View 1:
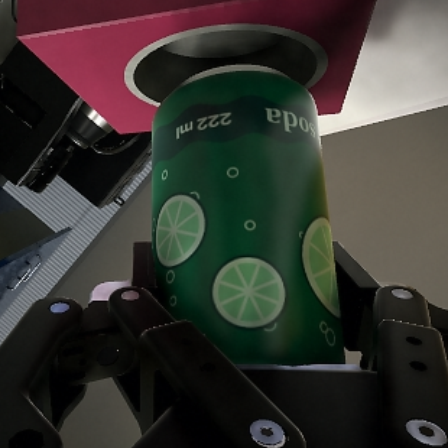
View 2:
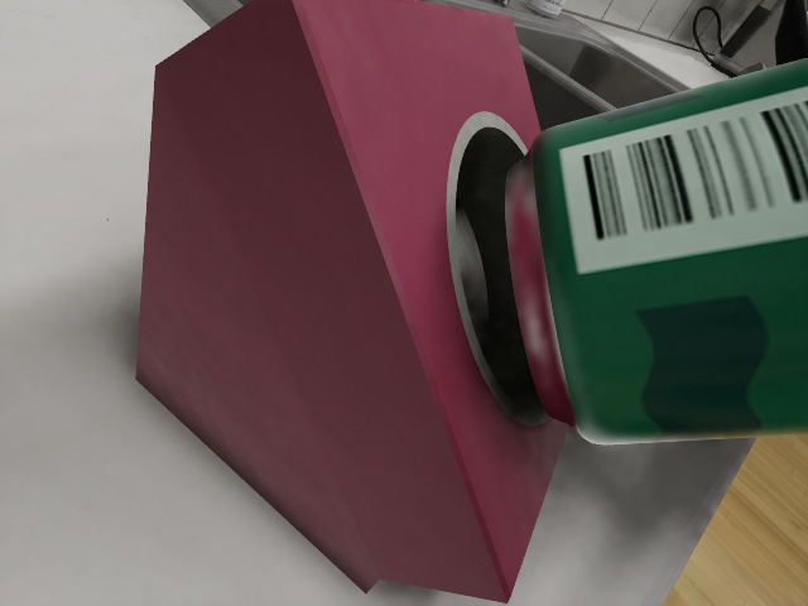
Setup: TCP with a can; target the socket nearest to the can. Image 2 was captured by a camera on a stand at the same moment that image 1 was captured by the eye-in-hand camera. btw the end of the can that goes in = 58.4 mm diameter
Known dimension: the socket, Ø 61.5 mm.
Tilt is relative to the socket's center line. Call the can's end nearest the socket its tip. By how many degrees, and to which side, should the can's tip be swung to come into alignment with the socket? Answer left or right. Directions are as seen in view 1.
2 degrees, right
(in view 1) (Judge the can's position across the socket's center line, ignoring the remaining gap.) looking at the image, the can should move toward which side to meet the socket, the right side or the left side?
the left side
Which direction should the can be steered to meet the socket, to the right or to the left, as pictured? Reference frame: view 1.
It should be steered to the left.
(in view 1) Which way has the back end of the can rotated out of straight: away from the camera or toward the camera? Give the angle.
Toward the camera, 12°
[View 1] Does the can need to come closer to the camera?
Yes.
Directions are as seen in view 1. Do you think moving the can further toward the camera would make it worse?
No
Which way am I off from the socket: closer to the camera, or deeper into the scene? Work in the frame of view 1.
Deeper into the scene.
